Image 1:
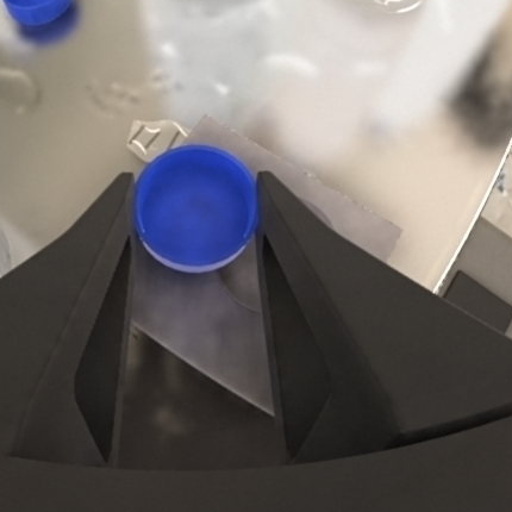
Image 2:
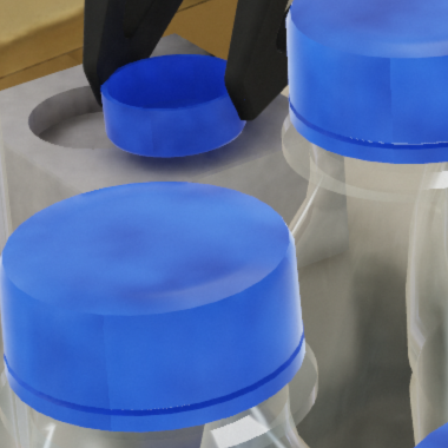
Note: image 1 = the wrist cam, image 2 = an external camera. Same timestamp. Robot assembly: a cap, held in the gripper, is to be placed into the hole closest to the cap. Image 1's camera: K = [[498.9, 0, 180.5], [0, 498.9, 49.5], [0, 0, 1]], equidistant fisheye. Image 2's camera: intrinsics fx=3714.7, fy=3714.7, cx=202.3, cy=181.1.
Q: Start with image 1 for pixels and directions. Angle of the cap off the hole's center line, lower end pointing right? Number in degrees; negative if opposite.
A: -1

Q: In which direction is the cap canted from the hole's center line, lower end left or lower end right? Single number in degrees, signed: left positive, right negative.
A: 1

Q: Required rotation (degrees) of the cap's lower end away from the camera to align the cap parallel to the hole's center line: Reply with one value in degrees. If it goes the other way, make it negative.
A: -1

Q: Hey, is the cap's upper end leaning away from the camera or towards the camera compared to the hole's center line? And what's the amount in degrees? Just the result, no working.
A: towards, 1 deg

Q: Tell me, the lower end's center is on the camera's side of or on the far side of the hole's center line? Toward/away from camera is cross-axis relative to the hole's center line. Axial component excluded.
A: far side

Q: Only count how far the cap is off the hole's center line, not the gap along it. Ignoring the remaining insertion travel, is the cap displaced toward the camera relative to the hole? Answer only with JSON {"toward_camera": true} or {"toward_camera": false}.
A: {"toward_camera": false}

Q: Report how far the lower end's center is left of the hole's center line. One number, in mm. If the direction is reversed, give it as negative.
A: 22.4

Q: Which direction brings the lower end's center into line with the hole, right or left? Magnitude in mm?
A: right, 22.4 mm
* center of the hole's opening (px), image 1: (278, 252)
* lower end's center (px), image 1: (195, 216)
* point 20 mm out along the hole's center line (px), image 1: (292, 230)
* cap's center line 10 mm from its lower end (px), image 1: (195, 204)
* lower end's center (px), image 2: (176, 130)
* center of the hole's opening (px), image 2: (103, 115)
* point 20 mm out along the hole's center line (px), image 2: (95, 29)
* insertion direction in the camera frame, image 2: [0.07, 0.89, 0.44]
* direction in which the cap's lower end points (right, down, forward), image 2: [0.08, 0.91, 0.41]
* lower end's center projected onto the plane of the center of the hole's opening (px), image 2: (177, 144)
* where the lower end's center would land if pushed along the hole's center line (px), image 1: (195, 219)

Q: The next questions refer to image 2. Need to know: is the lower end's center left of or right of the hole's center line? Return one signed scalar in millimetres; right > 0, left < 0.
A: 14.9

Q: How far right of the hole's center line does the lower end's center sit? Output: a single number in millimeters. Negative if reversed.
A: 14.9
